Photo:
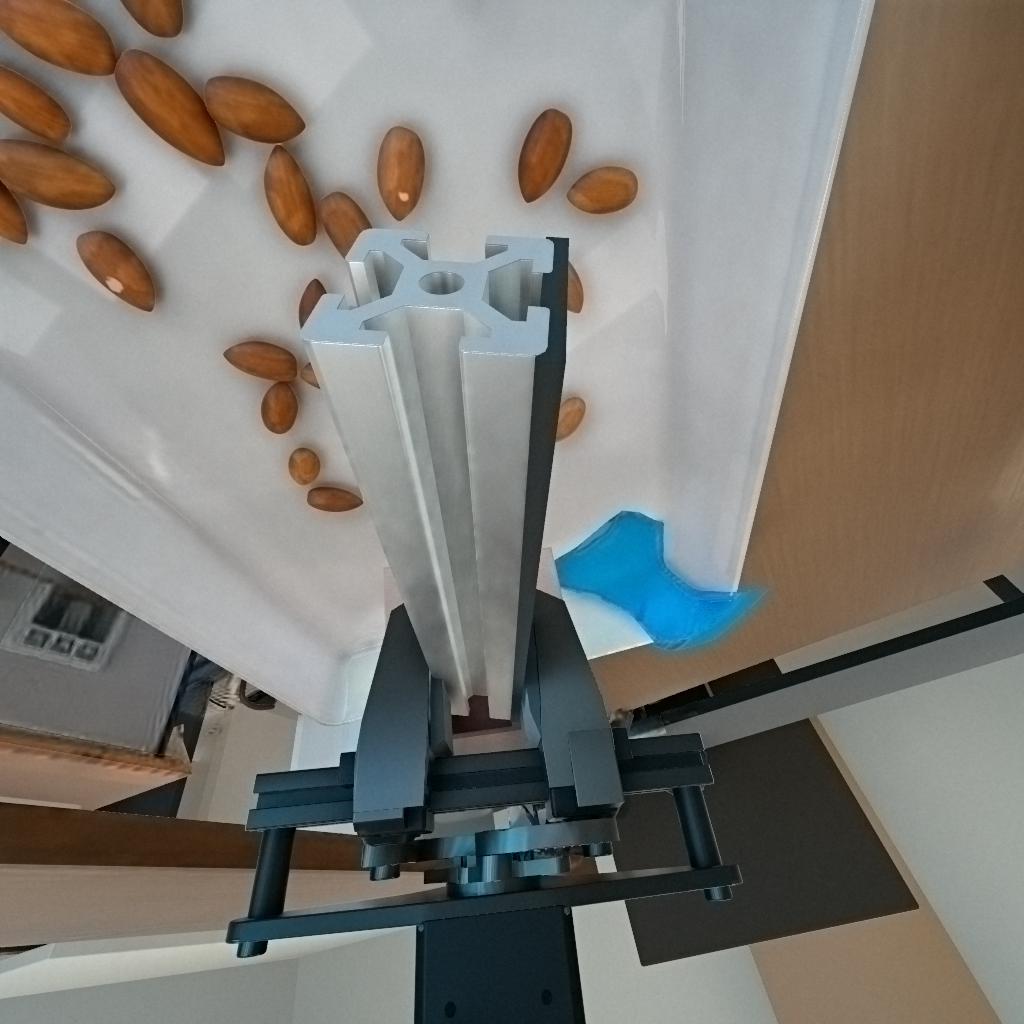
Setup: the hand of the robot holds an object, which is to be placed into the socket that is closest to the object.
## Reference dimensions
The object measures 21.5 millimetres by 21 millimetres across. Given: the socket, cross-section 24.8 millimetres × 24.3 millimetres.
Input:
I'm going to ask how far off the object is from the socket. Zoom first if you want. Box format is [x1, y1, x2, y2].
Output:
[350, 610, 580, 840]
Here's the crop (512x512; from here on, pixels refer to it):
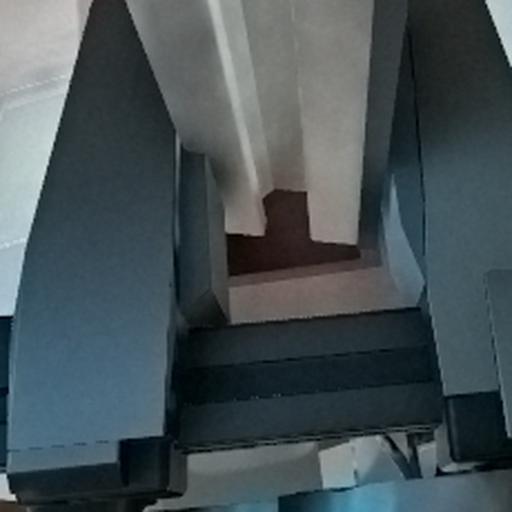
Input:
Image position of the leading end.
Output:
(302, 160)
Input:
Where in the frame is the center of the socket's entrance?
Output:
(275, 182)
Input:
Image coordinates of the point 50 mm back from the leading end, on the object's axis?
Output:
(288, 6)
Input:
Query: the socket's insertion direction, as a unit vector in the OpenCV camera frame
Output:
[-0.05, 0.51, 0.86]
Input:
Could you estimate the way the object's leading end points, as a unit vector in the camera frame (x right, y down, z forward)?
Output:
[-0.02, 0.59, 0.81]
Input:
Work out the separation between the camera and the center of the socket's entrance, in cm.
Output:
16.5 cm
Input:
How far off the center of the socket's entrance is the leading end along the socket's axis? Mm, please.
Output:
Can't tell exactly when looking along the axis: about 4 to 21 mm. A side view would settle it.
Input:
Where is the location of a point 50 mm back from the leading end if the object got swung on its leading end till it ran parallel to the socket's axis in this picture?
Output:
(303, 56)
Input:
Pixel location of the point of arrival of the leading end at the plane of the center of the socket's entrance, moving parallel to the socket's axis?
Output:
(301, 180)
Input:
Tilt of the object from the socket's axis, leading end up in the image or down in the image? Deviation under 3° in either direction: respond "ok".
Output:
down
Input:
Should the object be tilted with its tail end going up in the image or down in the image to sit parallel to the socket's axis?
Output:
down
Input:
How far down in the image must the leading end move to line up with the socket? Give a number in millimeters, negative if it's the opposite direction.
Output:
0
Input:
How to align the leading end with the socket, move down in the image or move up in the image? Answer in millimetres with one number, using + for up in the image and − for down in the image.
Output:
0
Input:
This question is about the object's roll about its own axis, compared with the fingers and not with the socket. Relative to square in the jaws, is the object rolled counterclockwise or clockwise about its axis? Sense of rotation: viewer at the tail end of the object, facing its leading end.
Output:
clockwise
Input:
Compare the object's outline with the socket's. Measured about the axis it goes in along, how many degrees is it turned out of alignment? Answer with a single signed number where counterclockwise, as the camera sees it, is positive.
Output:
-14 degrees
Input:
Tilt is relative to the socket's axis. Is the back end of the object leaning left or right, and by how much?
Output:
Left, 2°
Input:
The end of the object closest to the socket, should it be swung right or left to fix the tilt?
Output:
It should be swung left.
